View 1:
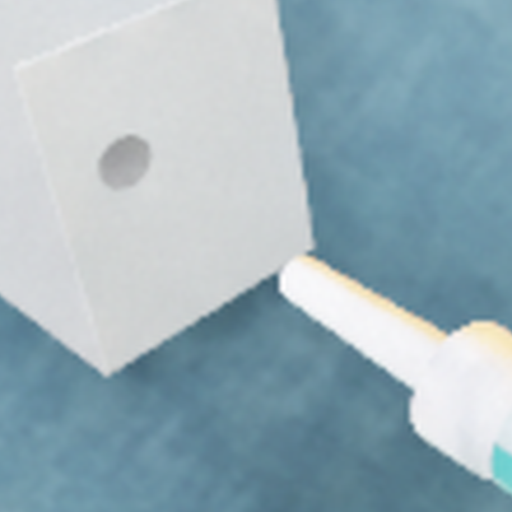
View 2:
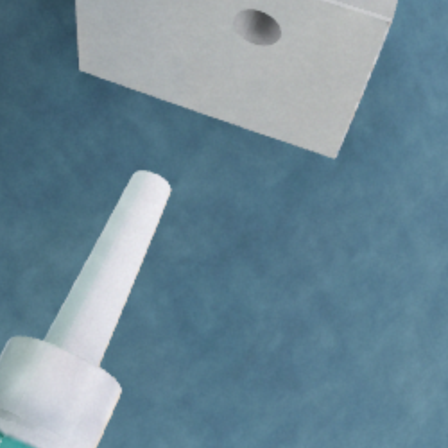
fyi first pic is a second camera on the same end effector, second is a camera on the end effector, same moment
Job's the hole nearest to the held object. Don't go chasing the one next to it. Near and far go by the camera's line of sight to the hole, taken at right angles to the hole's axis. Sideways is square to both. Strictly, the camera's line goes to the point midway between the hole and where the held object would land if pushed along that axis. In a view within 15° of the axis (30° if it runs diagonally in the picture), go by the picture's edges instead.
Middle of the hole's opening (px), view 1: (125, 162)
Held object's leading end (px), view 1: (297, 276)
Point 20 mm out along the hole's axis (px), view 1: (214, 218)
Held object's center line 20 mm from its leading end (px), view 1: (401, 342)
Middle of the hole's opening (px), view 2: (256, 27)
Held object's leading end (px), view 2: (151, 182)
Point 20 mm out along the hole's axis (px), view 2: (217, 121)
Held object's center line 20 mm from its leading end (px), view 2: (96, 300)
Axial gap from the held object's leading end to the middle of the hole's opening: 0.032 m
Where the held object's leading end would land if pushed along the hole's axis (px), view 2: (223, 29)
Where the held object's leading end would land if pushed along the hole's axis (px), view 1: (151, 185)

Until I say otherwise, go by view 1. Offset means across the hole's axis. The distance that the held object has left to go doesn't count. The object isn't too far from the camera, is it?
Yes, it is.

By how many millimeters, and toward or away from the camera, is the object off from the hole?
6 mm away from the camera.

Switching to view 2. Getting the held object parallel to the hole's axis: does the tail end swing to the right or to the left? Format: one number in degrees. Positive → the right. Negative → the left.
0
